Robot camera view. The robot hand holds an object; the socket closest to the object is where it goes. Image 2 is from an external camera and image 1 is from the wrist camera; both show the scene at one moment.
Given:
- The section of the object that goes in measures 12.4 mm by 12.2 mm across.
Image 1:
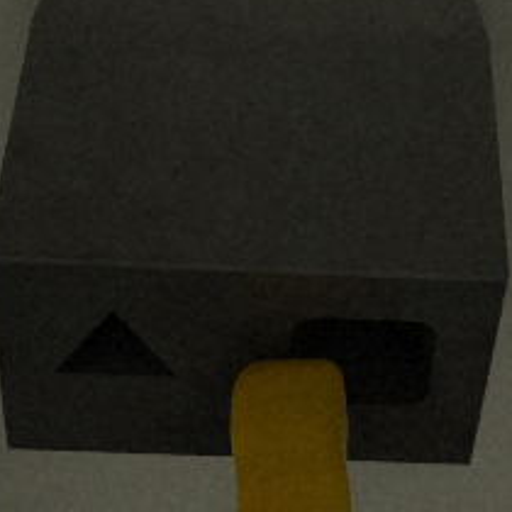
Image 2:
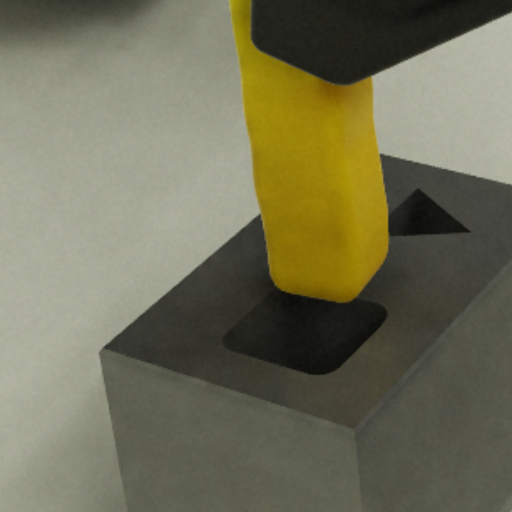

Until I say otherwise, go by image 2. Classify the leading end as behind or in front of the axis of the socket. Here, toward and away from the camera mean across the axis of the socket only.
behind

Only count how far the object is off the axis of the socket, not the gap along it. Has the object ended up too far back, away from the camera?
Yes

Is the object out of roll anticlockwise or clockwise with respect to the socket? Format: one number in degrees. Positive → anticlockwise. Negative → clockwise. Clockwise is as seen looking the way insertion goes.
7

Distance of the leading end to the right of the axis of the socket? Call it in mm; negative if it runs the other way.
3.6

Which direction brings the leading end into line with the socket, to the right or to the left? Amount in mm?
3.6 mm left
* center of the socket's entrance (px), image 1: (361, 362)
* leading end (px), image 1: (293, 380)
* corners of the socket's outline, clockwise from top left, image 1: (292, 316), (440, 322), (425, 406), (286, 401)
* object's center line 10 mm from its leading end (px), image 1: (292, 464)
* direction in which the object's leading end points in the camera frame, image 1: [-0.02, -0.67, 0.74]
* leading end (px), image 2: (331, 280)
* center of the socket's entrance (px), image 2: (306, 327)
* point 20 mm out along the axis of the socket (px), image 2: (290, 180)
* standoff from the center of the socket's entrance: 1.9 mm
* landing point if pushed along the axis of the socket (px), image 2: (332, 294)
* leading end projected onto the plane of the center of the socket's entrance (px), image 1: (294, 364)

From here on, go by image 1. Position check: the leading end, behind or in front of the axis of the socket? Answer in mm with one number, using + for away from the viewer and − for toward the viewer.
0.4

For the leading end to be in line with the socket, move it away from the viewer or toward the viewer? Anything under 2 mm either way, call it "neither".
neither
